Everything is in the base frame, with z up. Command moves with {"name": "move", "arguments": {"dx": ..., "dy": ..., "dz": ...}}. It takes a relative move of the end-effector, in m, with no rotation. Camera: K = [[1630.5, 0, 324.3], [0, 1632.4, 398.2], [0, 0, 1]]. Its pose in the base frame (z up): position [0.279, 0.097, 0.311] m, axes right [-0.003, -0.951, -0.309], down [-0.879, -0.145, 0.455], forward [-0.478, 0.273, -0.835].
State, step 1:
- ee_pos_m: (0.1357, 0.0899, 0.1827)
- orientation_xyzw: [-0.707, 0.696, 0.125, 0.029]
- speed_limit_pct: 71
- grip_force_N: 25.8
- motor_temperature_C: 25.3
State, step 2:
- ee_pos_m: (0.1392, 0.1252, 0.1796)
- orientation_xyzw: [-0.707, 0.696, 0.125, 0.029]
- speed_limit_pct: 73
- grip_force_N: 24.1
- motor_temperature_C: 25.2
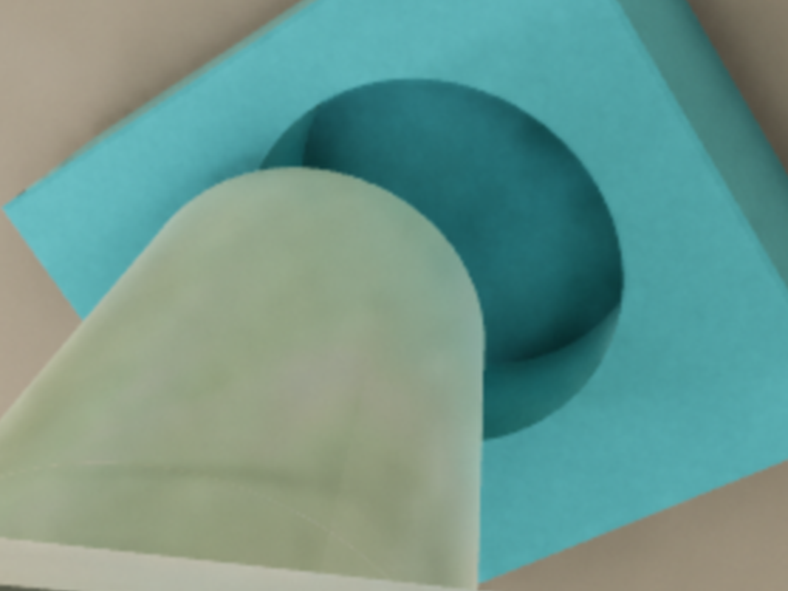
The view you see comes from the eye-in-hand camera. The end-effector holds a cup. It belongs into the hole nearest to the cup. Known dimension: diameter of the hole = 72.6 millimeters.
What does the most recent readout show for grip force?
24.1 N

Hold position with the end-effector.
{"name": "move", "arguments": {"dx": 0.0000, "dy": 0.0000, "dz": 0.0000}}

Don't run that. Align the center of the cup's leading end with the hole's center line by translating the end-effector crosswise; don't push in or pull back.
{"name": "move", "arguments": {"dx": 0.0092, "dy": -0.0190, "dz": 0.0000}}

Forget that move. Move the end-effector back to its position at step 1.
{"name": "move", "arguments": {"dx": -0.0035, "dy": -0.0353, "dz": 0.0031}}
